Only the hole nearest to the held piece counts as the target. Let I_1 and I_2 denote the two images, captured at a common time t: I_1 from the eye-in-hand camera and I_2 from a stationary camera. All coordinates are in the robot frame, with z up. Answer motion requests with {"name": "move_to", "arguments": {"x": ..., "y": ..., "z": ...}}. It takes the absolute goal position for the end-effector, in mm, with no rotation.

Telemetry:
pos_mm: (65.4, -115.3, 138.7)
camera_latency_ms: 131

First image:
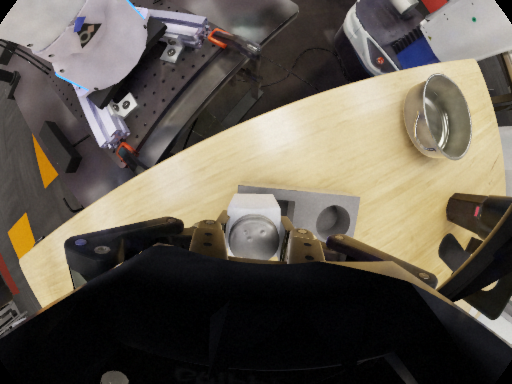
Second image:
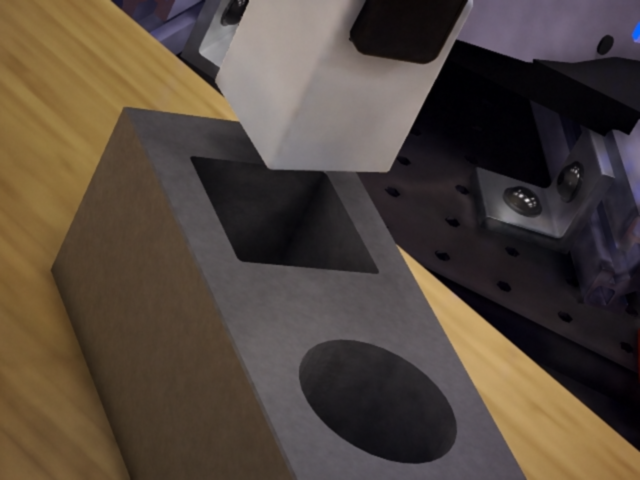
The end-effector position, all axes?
(65.4, -115.3, 138.7)

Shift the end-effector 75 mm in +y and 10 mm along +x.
{"name": "move_to", "arguments": {"x": 75.4, "y": -40.3, "z": 138.7}}
